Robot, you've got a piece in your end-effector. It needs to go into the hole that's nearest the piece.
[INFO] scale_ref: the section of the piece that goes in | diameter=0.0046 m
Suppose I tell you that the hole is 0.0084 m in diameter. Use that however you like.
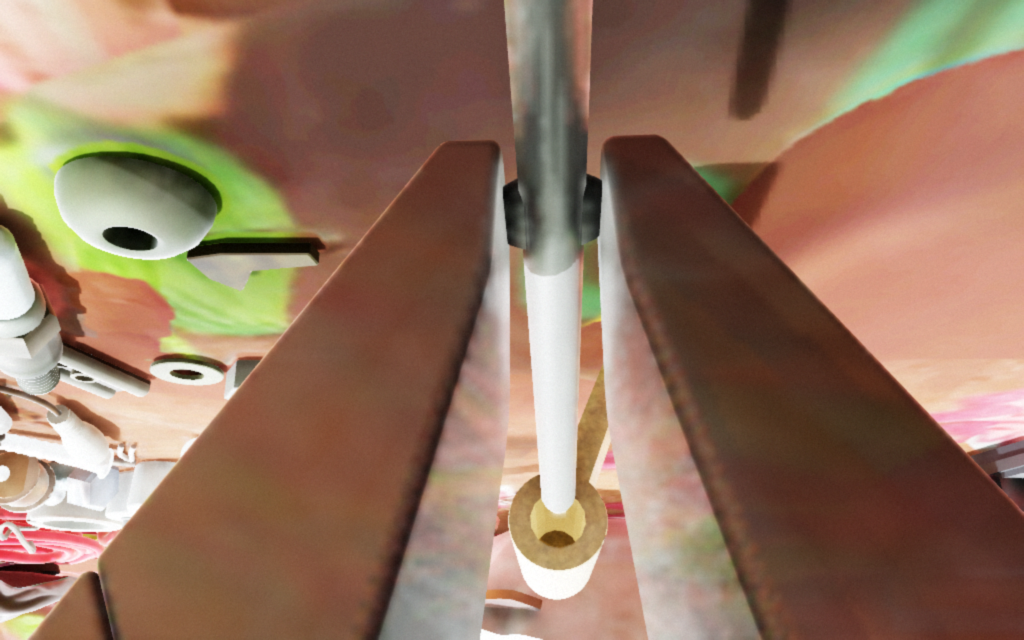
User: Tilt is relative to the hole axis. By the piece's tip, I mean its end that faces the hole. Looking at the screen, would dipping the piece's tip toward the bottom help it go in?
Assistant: No
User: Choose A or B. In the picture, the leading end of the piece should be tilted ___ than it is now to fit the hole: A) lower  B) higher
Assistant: B
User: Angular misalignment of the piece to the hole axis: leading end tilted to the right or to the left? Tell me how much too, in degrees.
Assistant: right, 1 deg
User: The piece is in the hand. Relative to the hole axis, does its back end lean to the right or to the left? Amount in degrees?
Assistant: left, 1 deg
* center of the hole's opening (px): (557, 519)
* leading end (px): (558, 504)
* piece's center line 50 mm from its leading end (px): (554, 330)
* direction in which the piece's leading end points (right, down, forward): [0.05, 0.49, 0.87]
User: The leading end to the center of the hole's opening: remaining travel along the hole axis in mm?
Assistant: Unclear from nearly end-on: roughly 10 to 24 mm. A side view would settle it.
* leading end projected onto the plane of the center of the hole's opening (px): (557, 519)
